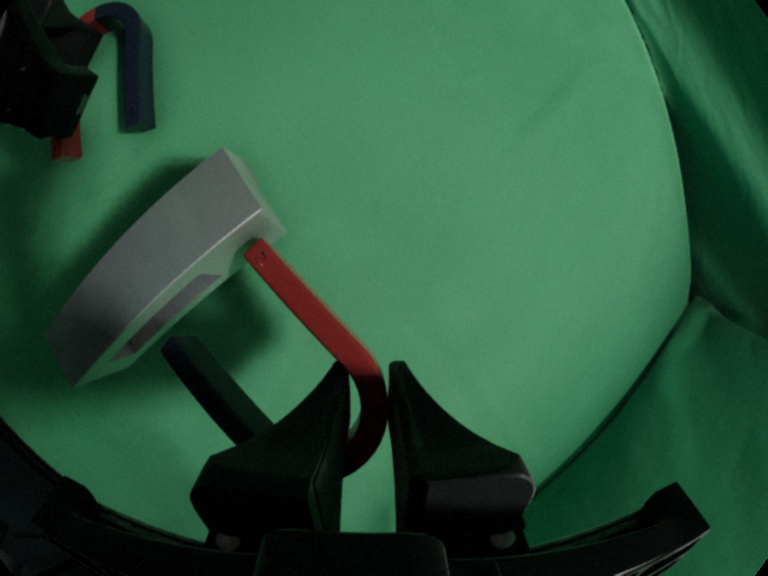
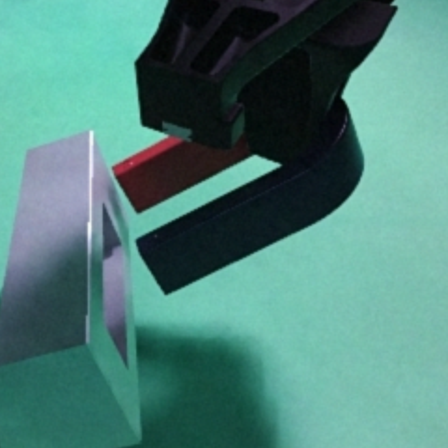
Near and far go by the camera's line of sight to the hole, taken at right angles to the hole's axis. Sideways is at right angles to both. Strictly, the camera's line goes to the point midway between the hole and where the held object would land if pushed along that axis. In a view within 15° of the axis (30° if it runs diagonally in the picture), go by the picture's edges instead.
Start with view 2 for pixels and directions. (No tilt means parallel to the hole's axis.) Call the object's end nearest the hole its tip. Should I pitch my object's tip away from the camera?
Yes.
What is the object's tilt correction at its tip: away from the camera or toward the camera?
The tip needs 2° away from the camera.
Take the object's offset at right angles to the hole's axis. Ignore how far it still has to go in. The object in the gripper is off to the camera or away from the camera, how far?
Away from the camera, 21 mm.
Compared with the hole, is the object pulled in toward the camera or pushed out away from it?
Pushed out
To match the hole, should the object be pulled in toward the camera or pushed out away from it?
Pulled in
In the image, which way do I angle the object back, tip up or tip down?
Tip up
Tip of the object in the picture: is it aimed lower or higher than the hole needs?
lower
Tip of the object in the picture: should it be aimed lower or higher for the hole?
higher
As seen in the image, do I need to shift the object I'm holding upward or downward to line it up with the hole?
downward
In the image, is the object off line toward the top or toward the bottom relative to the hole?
Toward the top
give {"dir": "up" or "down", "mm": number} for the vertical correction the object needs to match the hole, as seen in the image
{"dir": "down", "mm": 15}
